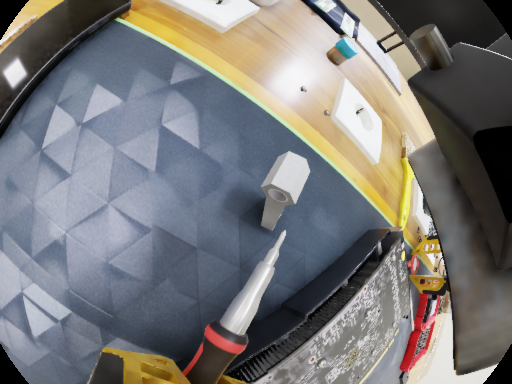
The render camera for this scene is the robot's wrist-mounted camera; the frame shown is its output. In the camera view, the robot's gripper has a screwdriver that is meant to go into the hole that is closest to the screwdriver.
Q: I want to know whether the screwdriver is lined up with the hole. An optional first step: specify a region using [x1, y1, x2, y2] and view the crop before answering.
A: [220, 180, 360, 320]
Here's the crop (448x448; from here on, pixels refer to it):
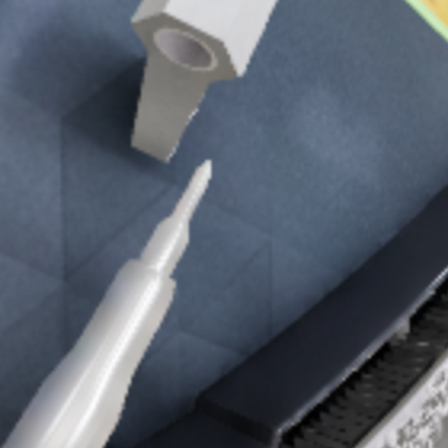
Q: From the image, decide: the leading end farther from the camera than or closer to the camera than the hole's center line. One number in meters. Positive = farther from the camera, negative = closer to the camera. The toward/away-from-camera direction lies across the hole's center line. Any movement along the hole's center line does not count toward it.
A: -0.0029
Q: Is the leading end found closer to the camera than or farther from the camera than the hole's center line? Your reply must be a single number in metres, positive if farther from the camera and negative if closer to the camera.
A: -0.0029
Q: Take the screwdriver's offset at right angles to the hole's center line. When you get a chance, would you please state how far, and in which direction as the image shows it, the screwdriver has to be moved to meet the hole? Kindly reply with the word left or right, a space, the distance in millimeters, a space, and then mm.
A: left 9.1 mm
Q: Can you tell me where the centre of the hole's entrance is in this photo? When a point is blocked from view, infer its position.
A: [184, 50]
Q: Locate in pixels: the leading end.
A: [209, 160]
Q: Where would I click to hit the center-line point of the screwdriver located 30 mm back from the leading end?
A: [89, 384]
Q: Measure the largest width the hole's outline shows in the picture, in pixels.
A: 61 px
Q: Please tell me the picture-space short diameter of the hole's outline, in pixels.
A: 27 px
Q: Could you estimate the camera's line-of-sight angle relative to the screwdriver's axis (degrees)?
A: 71.0°
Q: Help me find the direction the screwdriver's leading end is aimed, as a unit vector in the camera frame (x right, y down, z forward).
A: [0.47, -0.78, 0.41]
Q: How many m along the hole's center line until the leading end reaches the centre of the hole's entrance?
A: 0.0131 m
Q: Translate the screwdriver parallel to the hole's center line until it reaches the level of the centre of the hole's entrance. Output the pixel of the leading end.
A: [251, 72]
